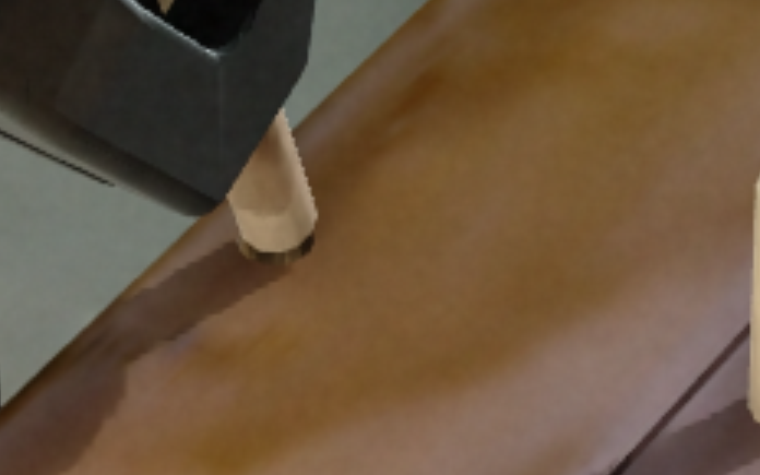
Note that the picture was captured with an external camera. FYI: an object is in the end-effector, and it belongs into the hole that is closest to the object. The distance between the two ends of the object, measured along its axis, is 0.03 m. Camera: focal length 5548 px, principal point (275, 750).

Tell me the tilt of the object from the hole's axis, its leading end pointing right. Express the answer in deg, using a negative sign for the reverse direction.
+10

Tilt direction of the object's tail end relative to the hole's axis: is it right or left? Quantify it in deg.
left, 10 degrees

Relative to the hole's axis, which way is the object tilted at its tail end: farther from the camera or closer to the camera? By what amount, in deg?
closer, 16 degrees

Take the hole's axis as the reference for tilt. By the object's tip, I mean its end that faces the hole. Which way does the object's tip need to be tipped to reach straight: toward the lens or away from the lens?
Toward the lens, by 16°.

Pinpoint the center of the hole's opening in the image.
(276, 240)

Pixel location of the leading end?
(279, 225)

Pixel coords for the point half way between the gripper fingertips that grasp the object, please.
(198, 120)

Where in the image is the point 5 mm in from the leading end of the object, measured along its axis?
(265, 183)

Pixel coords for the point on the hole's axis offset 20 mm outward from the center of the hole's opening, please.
(266, 8)

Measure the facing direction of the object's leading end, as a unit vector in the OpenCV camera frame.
[0.20, 0.50, 0.84]

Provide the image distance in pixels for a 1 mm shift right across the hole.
14.1

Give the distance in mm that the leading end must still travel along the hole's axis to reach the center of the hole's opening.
1.7 mm

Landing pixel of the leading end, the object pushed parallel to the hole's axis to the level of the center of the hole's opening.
(280, 243)
